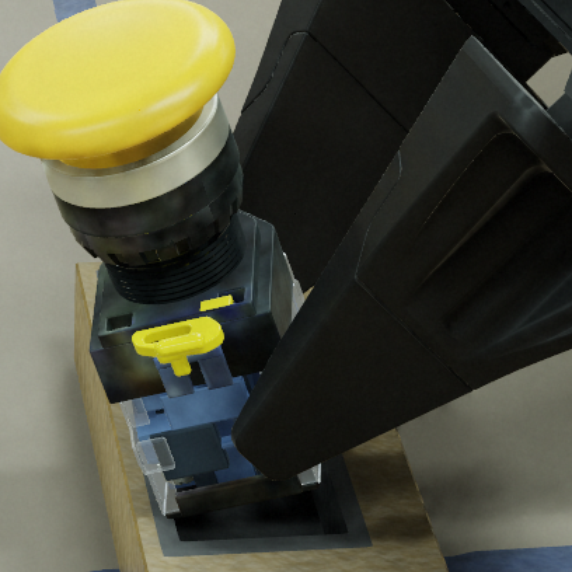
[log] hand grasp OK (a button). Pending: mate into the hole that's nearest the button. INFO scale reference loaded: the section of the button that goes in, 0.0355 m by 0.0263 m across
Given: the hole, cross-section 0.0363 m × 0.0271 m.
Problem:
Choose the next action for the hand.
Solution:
Swing the button's top 18 degrees to the right and 7 degrees away from the viewer, pivoting on its leading end. Twist it 11 degrees anticlockwise, as seen from its top. Shift the button 0.6 mm toward the viewer. Then guide it straight in.
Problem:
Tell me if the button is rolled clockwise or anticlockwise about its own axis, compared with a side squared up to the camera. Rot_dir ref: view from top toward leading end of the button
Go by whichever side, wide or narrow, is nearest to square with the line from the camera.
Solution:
Clockwise
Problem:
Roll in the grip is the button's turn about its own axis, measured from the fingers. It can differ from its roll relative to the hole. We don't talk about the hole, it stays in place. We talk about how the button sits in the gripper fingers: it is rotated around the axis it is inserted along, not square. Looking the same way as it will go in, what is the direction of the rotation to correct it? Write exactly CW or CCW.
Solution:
CCW
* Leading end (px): [246, 444]
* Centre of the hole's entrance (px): [247, 477]
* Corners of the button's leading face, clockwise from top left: [174, 398], [326, 366], [322, 492], [163, 525]
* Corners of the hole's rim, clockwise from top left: [150, 424], [311, 417], [348, 533], [179, 541]
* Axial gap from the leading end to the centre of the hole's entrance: 6.1 mm
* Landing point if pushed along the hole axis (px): [245, 476]
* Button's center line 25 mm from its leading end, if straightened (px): [252, 308]
